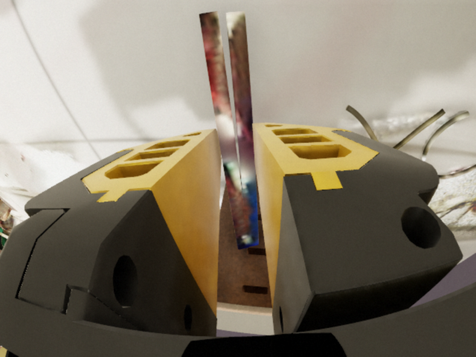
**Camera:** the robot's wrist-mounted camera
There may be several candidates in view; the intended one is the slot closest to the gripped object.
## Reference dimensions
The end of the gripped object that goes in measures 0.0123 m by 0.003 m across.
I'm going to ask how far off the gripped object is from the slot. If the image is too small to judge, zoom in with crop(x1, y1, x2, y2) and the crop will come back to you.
crop(200, 180, 300, 280)
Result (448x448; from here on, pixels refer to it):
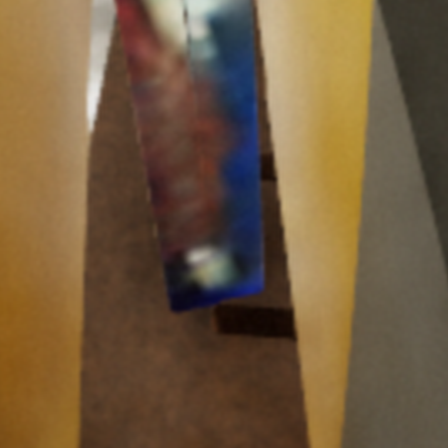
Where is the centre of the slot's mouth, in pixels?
[267, 322]
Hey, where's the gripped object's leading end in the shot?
[216, 295]
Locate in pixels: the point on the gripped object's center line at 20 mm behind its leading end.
[202, 168]
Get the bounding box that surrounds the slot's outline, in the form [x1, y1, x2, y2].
[210, 303, 324, 341]
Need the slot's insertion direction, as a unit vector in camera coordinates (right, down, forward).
[0.09, 0.61, 0.79]
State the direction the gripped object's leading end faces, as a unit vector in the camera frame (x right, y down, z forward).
[0.10, 0.83, 0.55]
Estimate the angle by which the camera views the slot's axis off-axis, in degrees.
20
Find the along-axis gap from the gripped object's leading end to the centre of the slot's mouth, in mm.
4.7
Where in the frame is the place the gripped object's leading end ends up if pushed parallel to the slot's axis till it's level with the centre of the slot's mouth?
[218, 310]
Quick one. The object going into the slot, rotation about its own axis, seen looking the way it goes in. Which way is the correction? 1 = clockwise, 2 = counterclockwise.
1
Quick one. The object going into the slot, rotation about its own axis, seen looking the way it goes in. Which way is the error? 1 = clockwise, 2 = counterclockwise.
2
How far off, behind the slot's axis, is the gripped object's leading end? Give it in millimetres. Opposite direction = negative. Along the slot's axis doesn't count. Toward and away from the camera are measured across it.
2.2
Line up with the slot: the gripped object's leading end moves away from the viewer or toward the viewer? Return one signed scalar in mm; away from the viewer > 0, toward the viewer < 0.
-2.2
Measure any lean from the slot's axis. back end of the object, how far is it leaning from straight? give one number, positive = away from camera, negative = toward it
+19°
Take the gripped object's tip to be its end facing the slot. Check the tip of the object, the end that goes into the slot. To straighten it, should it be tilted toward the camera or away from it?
Away from it
